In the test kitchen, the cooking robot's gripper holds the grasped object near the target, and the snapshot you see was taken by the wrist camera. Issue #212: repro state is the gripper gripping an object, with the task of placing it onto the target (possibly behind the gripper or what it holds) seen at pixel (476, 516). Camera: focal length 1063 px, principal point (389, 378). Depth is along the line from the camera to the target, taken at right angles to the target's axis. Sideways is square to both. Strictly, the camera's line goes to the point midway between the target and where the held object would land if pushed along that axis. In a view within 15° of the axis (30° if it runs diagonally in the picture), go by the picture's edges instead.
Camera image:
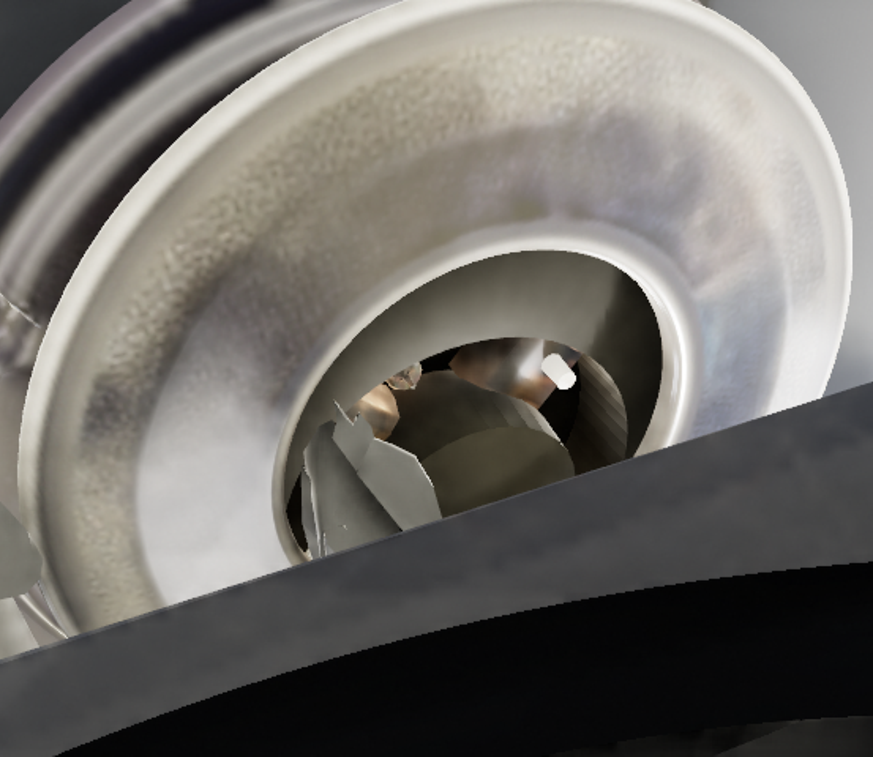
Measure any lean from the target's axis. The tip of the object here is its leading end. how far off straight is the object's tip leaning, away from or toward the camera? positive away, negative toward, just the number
+1.7°
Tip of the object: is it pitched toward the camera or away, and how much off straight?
Away, 1.7°
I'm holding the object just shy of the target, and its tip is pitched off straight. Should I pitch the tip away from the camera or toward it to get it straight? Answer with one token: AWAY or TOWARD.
TOWARD
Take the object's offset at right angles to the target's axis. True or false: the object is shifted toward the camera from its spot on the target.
True
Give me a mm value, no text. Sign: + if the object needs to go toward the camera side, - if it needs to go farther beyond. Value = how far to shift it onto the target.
-27
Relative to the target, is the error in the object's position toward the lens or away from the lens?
Toward the lens
